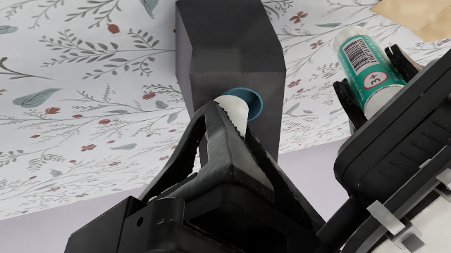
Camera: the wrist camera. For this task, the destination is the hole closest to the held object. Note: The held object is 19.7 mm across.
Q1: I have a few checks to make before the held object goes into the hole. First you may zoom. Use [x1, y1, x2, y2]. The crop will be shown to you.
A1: [170, 40, 270, 140]
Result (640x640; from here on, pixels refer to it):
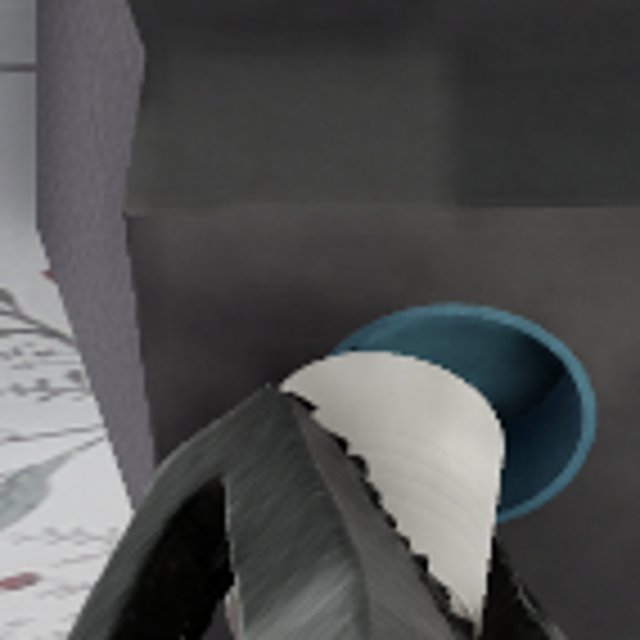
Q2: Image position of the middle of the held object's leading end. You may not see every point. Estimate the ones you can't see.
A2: (384, 436)
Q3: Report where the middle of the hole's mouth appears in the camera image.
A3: (449, 421)
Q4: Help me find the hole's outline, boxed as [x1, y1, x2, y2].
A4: [316, 315, 583, 520]
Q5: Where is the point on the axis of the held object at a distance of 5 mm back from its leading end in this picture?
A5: (376, 480)
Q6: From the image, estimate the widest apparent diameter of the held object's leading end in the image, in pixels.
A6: 238
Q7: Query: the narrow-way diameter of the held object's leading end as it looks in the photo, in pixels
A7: 160
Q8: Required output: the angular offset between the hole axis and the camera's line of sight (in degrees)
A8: 40
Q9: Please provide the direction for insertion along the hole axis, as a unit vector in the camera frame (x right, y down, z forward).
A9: [0.02, -0.68, 0.73]
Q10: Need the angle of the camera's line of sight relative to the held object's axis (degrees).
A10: 48
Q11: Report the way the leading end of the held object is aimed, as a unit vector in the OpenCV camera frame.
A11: [0.14, -0.76, 0.63]
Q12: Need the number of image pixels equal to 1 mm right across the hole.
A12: 11.4
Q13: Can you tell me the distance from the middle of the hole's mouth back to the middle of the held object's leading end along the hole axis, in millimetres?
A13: 10.1
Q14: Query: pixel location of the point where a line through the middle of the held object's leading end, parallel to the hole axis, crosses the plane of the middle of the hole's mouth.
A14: (385, 360)
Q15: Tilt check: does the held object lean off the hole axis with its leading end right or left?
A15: right
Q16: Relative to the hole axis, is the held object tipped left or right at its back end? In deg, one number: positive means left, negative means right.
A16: 7
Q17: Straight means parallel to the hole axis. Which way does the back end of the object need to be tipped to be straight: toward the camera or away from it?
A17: The back end needs to be tipped toward the camera.
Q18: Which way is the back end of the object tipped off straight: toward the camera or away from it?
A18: The back end is tipped away from the camera.
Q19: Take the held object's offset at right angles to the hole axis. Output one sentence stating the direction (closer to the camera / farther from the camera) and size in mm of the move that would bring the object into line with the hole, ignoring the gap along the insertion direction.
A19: Move it 6.9 mm farther from the camera.
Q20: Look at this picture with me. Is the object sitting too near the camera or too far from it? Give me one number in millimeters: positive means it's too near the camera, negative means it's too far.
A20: +6.9 mm
